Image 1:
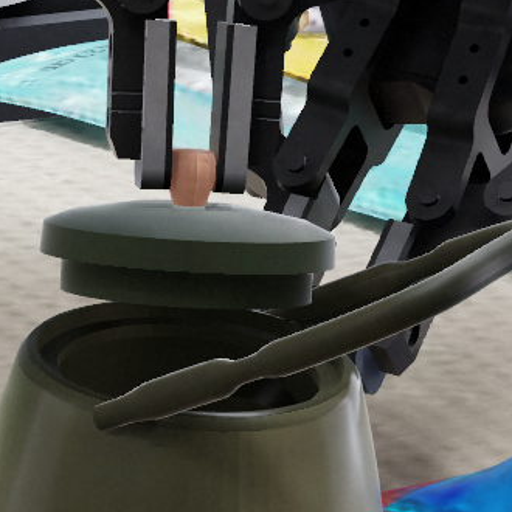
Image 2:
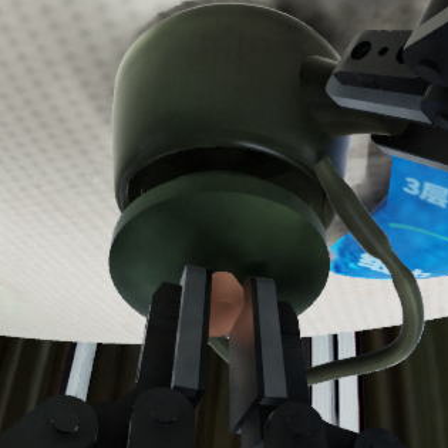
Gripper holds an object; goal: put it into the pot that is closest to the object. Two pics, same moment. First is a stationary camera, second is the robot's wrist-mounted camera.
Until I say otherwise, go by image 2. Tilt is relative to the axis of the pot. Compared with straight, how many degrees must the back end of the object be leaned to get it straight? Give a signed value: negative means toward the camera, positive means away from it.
+14°

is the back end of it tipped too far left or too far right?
right

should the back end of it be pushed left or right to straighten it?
left

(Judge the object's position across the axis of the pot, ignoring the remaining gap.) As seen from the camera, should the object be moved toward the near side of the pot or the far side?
far

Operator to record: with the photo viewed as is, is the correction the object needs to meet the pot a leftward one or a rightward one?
Rightward
